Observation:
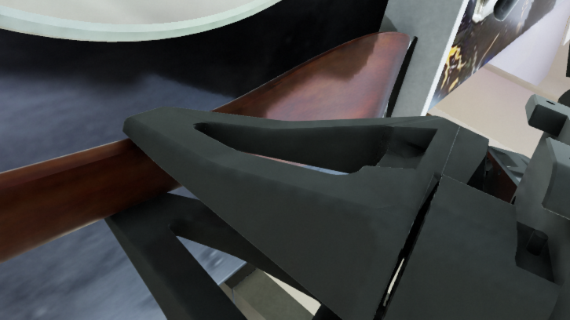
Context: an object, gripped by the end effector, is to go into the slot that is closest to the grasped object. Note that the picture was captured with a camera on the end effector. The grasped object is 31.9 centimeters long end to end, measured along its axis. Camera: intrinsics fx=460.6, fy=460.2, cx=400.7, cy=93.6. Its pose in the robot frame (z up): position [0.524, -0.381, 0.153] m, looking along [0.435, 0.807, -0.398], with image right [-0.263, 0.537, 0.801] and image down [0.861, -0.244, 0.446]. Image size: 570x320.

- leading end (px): (392, 87)
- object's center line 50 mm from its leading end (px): (359, 100)
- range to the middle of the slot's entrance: 28.6 cm
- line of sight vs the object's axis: 22°
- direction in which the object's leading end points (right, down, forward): [0.33, -0.14, 0.93]
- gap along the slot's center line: 1 mm
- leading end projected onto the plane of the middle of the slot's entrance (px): (393, 87)
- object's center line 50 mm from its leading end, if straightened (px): (368, 115)
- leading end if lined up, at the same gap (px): (391, 92)
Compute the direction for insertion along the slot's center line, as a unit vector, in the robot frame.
[0.09, 0.95, -0.31]
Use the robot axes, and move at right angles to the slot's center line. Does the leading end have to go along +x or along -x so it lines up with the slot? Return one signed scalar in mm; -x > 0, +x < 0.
-3
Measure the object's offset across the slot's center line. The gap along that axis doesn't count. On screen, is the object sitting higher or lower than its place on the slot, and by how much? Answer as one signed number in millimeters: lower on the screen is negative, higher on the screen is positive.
+3 mm
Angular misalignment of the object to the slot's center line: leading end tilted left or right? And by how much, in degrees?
right, 6°
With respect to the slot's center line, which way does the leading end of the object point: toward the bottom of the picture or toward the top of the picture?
down
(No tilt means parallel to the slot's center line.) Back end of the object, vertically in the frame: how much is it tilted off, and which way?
9°, up
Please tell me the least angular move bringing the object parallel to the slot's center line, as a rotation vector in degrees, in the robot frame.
[-8, 3, 6]
